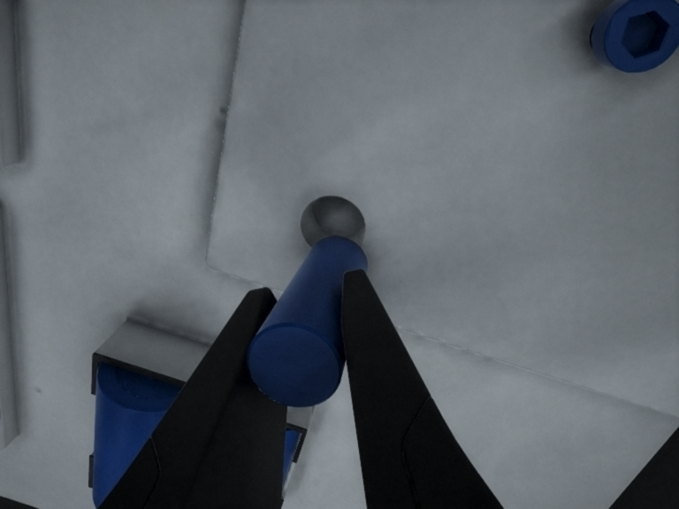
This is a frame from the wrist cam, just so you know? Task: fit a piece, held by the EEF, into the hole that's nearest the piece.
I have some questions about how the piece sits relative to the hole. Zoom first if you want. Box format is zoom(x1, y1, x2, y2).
zoom(190, 130, 510, 450)
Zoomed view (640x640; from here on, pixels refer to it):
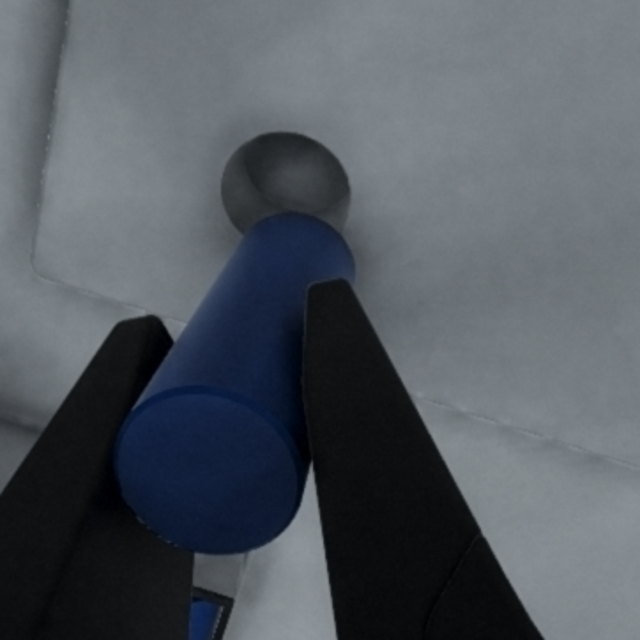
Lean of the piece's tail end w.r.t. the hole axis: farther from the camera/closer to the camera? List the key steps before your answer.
If it were straight, the piece would be seen about 29° from end-on
It's seen about 22° from end-on
Its tail end leans 29 - 22 = 7° closer to the camera, so its leading end points farther from the camera
So: closer
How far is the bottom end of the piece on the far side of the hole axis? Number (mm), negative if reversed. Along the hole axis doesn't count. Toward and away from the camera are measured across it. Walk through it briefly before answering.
Leading end at (294, 270), hole at (285, 194)
Gap along the axis ≈ 2.8 mm
Pushed straight in, it lands at (298, 260)
Its miss has a component of 56.6 px farther from the camera
Scale that way ≈ 6.84 px/mm
Offset = 56.6 / 6.84 = 8.3 mm
So: 8.3
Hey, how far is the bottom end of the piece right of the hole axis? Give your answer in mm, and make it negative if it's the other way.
4.7
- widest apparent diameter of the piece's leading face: 123 px
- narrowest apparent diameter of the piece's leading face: 113 px
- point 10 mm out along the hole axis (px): (271, 226)
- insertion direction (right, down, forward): [0.15, -0.43, 0.89]
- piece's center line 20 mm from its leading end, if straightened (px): (266, 350)
